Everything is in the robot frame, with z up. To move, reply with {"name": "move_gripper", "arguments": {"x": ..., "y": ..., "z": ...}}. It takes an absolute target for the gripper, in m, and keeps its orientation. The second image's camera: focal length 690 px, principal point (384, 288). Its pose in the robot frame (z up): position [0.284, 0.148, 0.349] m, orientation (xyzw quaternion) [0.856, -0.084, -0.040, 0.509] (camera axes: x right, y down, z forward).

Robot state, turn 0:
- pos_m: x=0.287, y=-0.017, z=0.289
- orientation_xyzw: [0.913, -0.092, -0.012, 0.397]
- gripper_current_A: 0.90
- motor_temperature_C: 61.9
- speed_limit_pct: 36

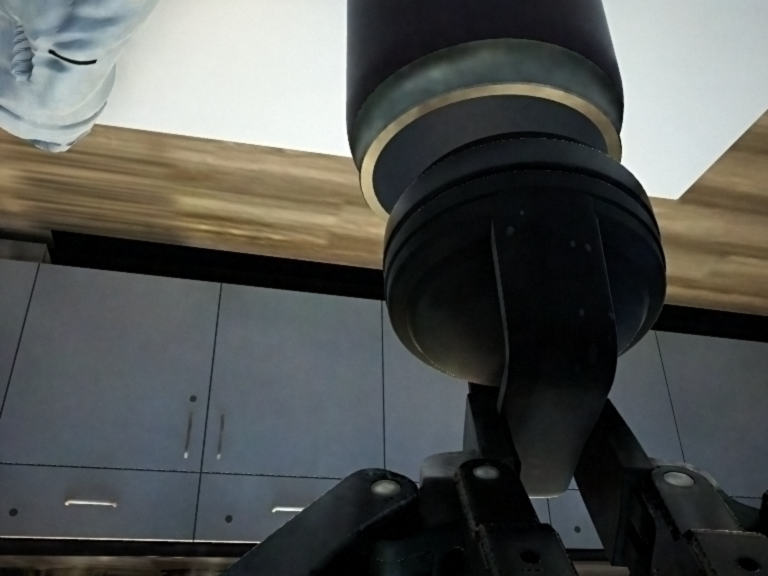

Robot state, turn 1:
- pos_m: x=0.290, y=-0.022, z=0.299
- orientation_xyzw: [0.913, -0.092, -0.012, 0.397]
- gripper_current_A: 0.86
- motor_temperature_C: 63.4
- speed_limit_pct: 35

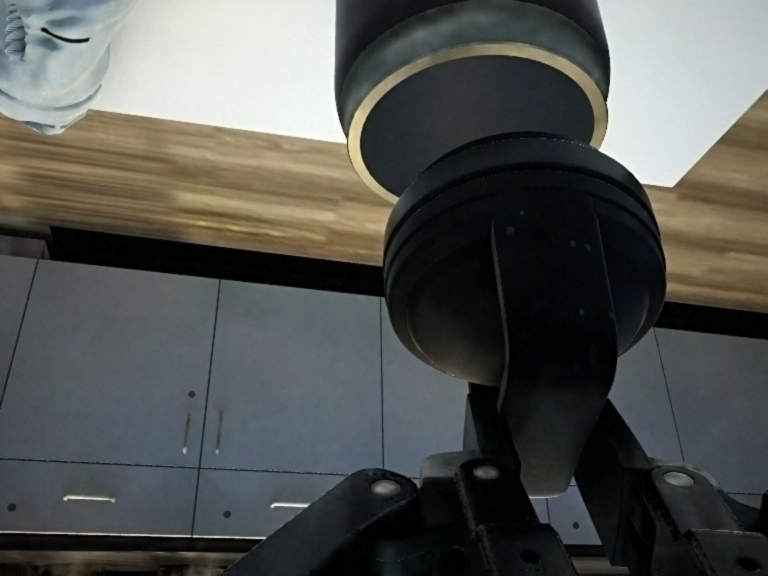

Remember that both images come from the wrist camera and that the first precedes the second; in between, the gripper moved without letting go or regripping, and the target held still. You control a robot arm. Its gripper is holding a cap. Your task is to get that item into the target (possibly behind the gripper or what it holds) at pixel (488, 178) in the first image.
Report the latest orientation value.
[0.913, -0.092, -0.012, 0.397]
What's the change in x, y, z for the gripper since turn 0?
x=0.003, y=-0.005, z=0.010
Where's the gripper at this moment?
x=0.290, y=-0.022, z=0.299
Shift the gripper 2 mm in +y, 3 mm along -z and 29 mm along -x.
{"name": "move_gripper", "arguments": {"x": 0.261, "y": -0.020, "z": 0.296}}
